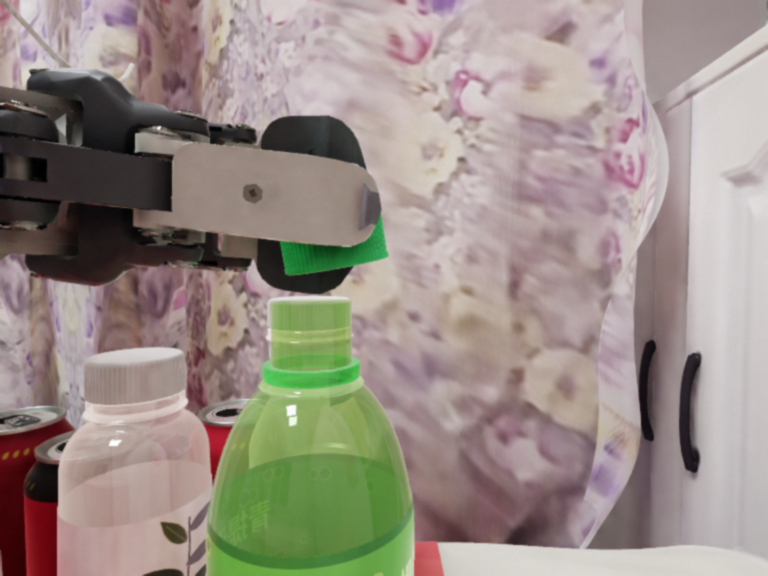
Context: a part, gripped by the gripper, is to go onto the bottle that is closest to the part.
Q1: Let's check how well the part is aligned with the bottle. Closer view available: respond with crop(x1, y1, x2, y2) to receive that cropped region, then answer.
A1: crop(220, 150, 490, 420)
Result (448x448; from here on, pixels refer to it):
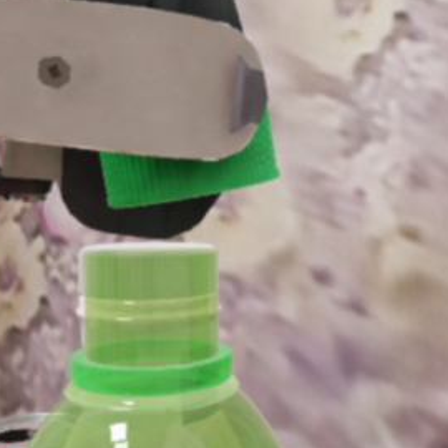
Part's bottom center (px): [195, 192]
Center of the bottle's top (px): [152, 351]
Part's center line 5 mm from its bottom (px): [190, 165]
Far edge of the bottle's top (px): [154, 336]
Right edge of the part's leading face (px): [280, 177]
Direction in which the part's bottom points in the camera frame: [0.17, 0.98, 0.12]
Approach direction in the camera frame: [0.00, 1.00, 0.04]
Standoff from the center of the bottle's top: 30.4 mm
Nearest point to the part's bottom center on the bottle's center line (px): [151, 192]
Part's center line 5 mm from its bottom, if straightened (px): [195, 164]
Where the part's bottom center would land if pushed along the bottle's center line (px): [197, 357]

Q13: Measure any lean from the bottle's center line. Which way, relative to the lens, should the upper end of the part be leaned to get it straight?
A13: Away from the lens

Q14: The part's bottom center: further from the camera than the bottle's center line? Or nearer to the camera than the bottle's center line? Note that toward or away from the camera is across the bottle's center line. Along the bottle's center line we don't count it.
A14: Nearer

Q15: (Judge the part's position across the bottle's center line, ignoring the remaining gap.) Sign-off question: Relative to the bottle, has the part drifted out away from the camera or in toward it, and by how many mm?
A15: In toward the camera, 6.4 mm

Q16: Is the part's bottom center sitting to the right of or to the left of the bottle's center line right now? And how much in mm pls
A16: Right, 8.2 mm

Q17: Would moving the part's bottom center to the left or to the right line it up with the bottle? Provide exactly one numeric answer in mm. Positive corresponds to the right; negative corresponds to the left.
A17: -8.2

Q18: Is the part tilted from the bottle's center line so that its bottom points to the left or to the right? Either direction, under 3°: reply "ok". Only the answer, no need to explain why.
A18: Right

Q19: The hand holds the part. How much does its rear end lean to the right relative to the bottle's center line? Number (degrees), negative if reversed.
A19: -10.0
